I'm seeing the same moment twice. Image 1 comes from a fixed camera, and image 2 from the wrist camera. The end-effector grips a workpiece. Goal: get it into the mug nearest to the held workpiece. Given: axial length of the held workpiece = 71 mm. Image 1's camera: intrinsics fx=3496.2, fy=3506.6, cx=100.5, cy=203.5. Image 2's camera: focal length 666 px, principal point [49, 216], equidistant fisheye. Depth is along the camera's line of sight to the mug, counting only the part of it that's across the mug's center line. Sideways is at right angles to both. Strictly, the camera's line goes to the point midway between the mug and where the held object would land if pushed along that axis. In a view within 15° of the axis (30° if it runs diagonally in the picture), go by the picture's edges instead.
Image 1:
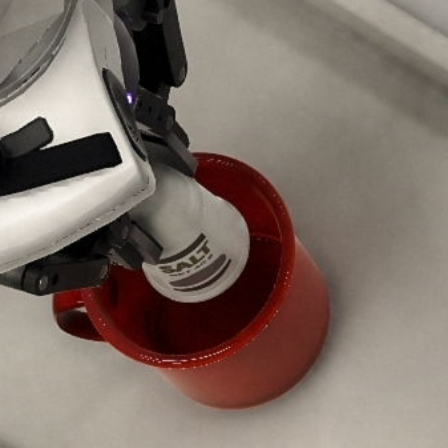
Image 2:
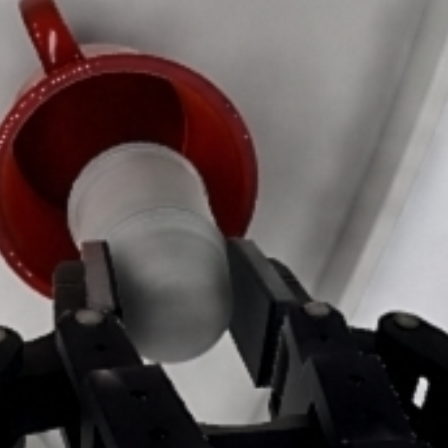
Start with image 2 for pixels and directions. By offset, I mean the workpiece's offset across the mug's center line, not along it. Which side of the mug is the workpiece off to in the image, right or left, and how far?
Right, 1.9 mm
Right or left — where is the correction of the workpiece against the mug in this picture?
Left
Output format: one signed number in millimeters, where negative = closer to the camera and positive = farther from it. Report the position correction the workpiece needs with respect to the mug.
-5.4
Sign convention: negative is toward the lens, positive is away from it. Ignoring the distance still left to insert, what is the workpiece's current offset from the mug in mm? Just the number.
5.4
